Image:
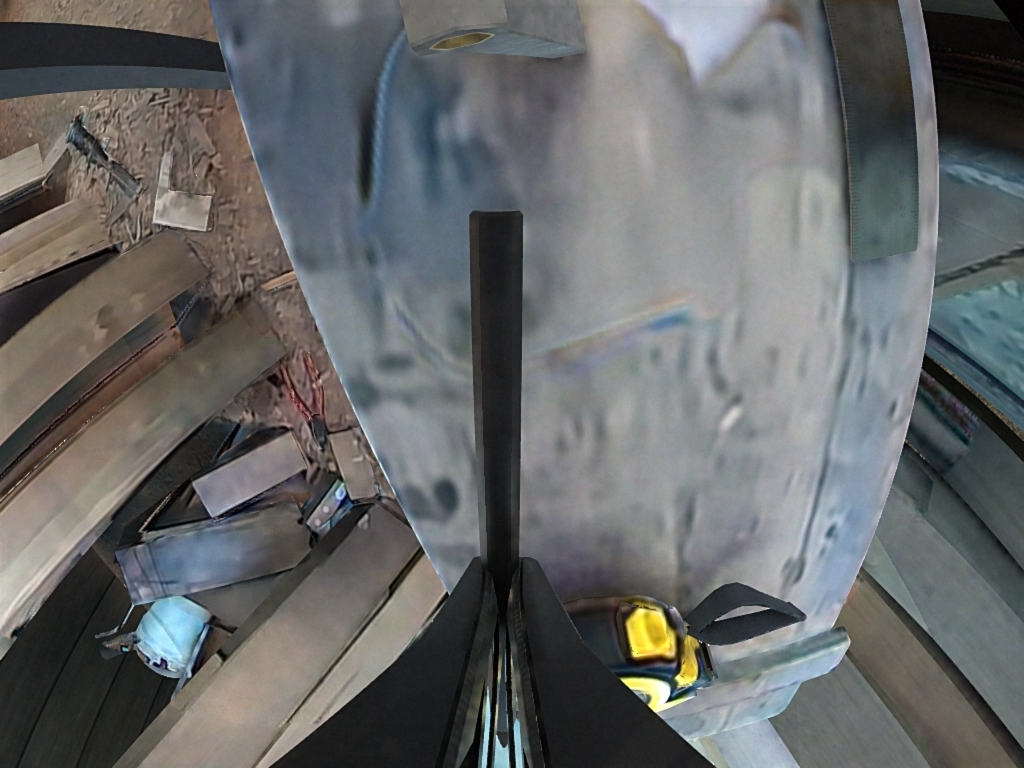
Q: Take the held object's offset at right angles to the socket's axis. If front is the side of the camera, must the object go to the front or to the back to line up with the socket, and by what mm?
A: To the back, 5.0 mm.
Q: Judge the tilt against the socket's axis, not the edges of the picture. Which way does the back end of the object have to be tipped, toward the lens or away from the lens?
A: Away from the lens
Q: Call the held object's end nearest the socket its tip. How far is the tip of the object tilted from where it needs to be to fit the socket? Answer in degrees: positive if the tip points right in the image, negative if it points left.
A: +11°
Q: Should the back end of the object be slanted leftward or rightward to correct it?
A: It should be slanted rightward.
